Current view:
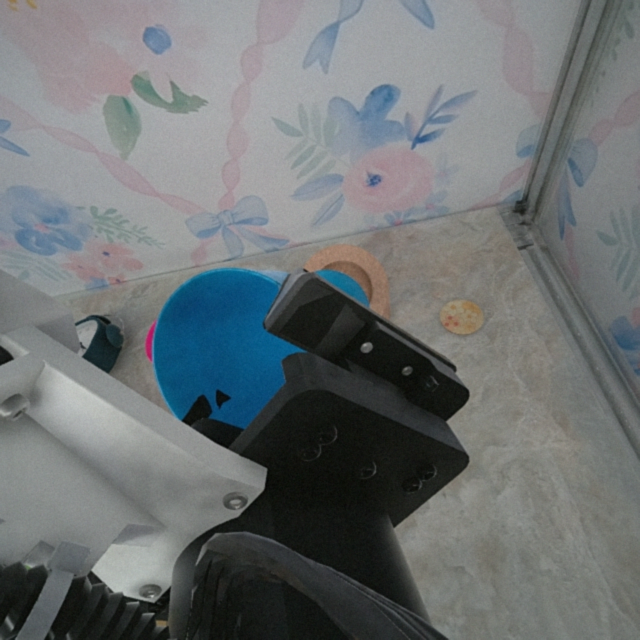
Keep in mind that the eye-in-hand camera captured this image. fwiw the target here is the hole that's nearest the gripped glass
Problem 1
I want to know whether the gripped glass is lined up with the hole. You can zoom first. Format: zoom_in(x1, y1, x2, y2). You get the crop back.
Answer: zoom_in(210, 180, 440, 410)
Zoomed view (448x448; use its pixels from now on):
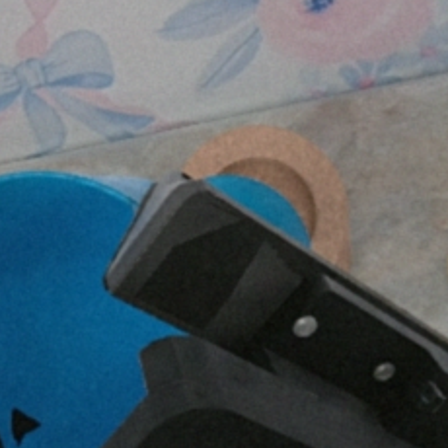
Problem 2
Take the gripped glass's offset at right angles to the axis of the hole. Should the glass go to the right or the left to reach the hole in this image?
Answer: The left
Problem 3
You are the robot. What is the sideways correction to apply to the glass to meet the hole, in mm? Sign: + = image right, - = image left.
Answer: -4.8 mm
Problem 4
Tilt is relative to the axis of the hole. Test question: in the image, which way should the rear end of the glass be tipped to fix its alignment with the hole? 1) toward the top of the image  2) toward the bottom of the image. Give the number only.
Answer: 1
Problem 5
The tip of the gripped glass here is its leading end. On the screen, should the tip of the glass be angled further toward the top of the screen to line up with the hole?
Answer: No
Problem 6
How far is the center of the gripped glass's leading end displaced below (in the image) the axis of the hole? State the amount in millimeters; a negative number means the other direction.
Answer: 17.6
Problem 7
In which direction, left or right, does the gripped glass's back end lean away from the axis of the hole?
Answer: left
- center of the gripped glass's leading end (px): (228, 260)
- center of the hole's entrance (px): (256, 217)
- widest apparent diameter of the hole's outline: 119 px
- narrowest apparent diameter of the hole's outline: 117 px
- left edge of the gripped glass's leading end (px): (148, 258)
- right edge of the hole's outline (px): (316, 217)
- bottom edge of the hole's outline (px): (256, 275)
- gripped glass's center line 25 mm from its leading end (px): (213, 268)
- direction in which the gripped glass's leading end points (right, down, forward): [0.27, -0.14, 0.95]
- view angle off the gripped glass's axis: 16 degrees
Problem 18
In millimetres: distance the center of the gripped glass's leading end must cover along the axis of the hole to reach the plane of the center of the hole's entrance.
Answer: Unclear from nearly end-on: probably 130 to 179 mm. A look from the side would settle it.
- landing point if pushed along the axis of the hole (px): (263, 243)
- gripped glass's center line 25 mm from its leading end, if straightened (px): (219, 264)
